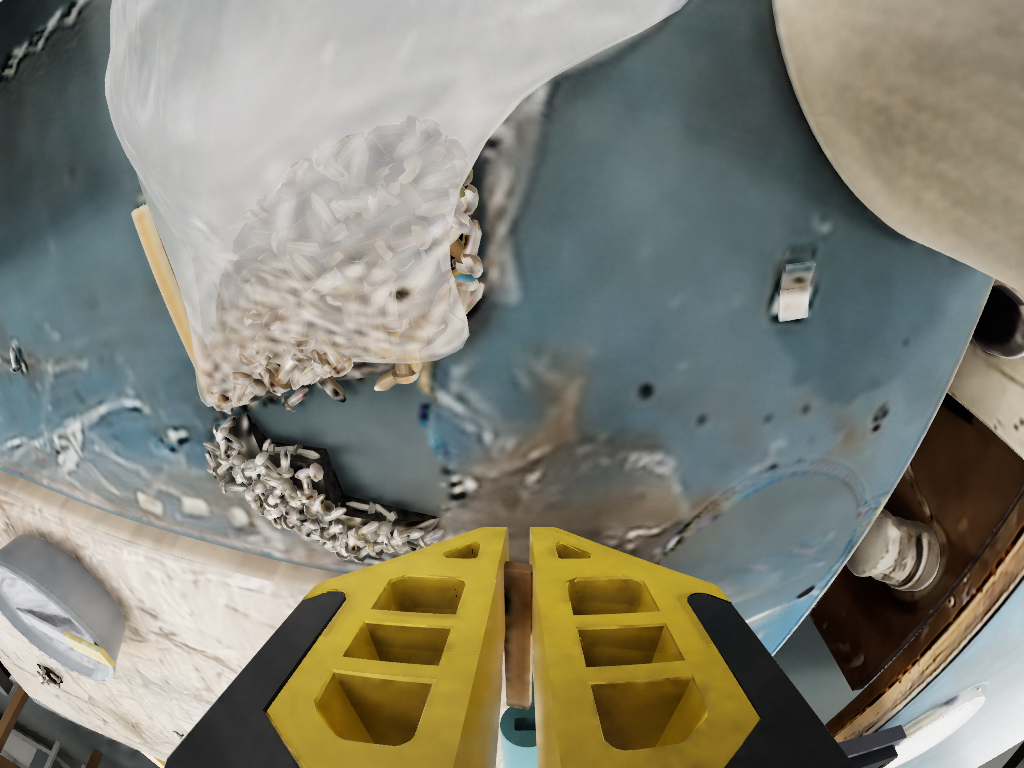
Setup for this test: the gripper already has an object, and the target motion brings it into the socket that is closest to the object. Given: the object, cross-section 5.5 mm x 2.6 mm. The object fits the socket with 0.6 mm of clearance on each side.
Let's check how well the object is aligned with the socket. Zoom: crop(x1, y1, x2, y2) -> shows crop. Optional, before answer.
crop(460, 610, 600, 750)
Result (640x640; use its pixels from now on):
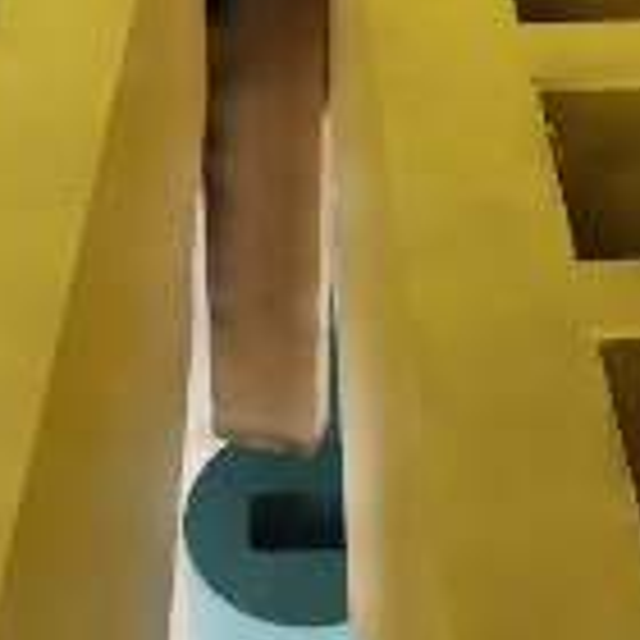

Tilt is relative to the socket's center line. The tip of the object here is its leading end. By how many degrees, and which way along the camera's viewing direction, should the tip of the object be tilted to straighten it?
5° away from the camera

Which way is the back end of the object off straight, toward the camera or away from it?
Away from the camera, by 5°.

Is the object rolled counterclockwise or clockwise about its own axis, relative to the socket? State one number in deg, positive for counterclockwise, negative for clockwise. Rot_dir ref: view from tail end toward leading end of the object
-13

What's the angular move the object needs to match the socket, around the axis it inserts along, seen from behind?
13 degrees counterclockwise

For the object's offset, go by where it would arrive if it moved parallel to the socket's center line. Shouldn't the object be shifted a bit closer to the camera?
No

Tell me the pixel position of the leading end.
(269, 432)

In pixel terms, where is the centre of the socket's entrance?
(308, 521)

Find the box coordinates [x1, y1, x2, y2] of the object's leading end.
[209, 402, 329, 462]

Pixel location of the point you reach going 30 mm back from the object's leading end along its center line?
(266, 62)

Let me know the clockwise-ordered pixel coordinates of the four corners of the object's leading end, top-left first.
(221, 402), (329, 421), (318, 462), (209, 443)

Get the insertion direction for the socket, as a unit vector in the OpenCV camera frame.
[0.01, 0.88, 0.47]

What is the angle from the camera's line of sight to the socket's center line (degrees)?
25 degrees

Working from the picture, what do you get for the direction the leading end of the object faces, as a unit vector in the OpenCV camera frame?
[0.01, 0.92, 0.39]

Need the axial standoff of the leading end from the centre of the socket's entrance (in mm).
12.9 mm

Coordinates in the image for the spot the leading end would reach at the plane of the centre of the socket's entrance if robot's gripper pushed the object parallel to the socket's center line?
(270, 533)
